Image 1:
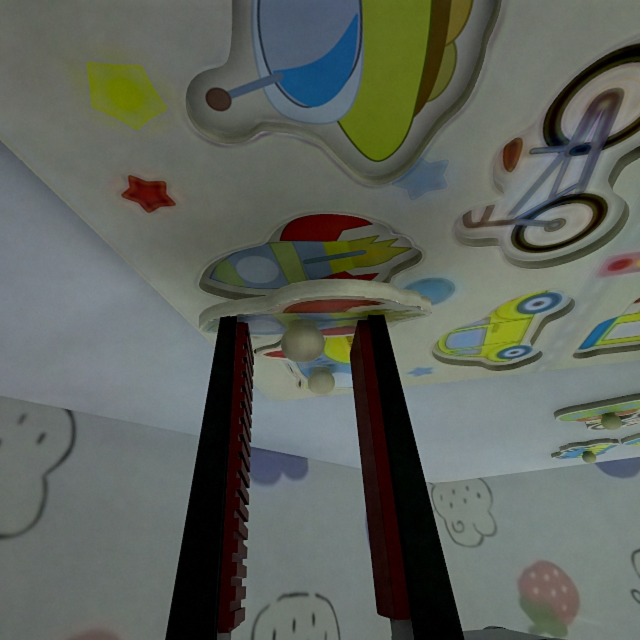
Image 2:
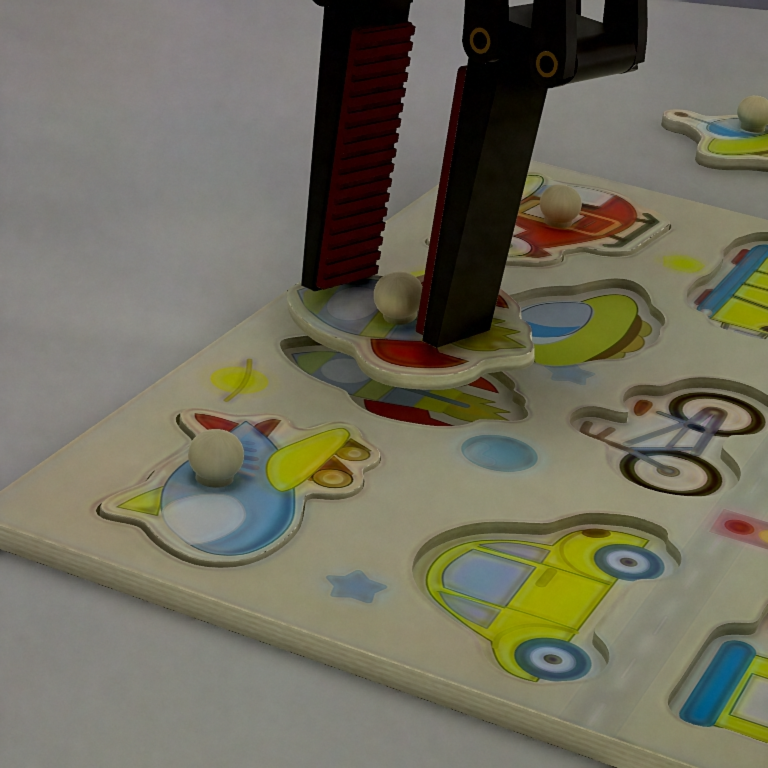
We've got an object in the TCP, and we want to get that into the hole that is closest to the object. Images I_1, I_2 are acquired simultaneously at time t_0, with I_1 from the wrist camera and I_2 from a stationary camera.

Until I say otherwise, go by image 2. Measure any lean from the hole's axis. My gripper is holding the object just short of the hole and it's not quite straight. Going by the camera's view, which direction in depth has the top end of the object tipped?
Toward the camera
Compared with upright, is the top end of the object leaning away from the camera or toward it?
toward
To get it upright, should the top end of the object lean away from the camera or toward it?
away
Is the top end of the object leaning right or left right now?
Left
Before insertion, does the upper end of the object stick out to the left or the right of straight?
left
